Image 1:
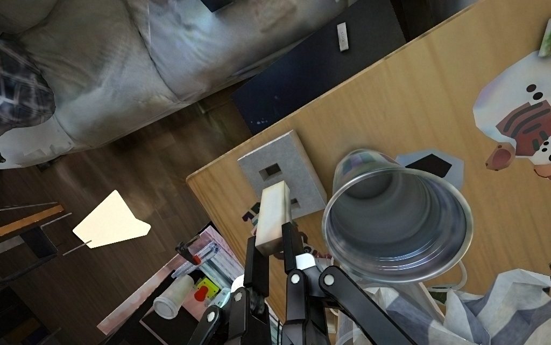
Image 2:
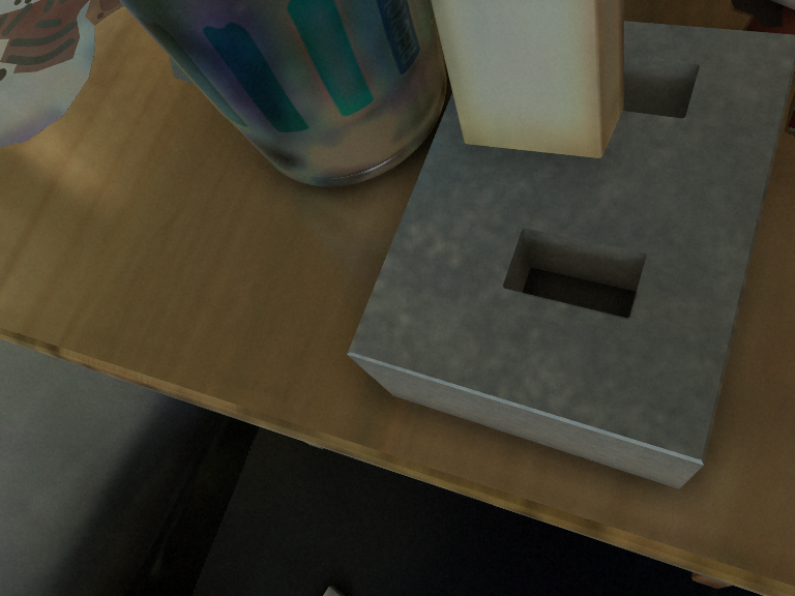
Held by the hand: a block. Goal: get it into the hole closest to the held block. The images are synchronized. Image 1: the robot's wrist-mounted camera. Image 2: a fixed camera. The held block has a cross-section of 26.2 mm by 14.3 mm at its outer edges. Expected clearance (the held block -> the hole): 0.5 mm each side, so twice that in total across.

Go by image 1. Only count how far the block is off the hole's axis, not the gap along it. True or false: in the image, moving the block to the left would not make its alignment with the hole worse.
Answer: True
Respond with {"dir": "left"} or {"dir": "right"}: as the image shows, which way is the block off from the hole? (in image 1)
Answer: {"dir": "right"}
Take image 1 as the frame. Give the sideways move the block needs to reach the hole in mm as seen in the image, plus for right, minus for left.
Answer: -14.6 mm
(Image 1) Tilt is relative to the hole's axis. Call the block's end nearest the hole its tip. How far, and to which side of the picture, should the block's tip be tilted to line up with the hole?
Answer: 12° to the right
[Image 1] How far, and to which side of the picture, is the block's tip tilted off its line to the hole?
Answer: 12° to the left
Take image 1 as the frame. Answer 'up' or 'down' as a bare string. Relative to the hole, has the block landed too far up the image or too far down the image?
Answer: down
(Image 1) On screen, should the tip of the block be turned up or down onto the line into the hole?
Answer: down
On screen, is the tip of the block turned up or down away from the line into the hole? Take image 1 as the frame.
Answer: up
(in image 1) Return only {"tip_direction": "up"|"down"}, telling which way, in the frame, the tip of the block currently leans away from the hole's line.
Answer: {"tip_direction": "up"}
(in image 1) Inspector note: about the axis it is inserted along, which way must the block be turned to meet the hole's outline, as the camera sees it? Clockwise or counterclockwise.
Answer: counterclockwise
